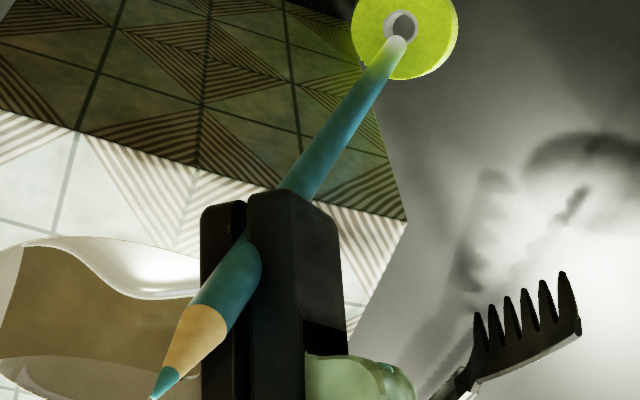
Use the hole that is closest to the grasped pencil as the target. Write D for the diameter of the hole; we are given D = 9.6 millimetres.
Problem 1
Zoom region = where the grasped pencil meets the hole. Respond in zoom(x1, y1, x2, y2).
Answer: zoom(340, 0, 470, 130)
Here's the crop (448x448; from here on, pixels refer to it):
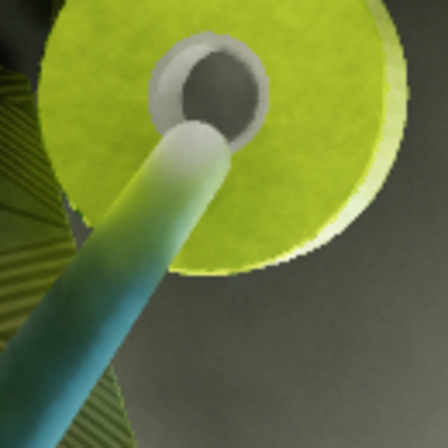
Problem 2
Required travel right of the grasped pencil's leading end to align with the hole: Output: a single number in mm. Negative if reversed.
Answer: 0.1
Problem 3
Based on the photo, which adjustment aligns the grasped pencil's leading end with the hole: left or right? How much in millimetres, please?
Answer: 0.1 mm right
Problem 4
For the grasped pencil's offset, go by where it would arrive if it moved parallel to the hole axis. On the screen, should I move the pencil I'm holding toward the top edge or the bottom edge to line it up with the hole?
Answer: top
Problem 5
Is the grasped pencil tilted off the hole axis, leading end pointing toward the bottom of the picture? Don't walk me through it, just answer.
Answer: No
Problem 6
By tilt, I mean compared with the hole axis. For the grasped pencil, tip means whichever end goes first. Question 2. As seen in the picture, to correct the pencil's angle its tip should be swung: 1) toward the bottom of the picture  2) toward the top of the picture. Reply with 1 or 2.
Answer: 1
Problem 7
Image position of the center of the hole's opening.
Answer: [208, 96]
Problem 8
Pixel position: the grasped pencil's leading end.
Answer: [195, 155]
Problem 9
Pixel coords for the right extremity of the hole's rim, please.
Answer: [259, 95]
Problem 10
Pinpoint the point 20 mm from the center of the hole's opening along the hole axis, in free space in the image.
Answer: [167, 91]
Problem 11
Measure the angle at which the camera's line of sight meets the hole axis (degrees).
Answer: 10
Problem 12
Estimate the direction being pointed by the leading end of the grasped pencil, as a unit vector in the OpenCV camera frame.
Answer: [0.26, -0.42, 0.87]
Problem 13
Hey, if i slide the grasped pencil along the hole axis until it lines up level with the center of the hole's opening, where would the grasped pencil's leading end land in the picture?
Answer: [205, 155]
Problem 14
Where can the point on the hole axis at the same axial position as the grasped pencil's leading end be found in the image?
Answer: [198, 94]
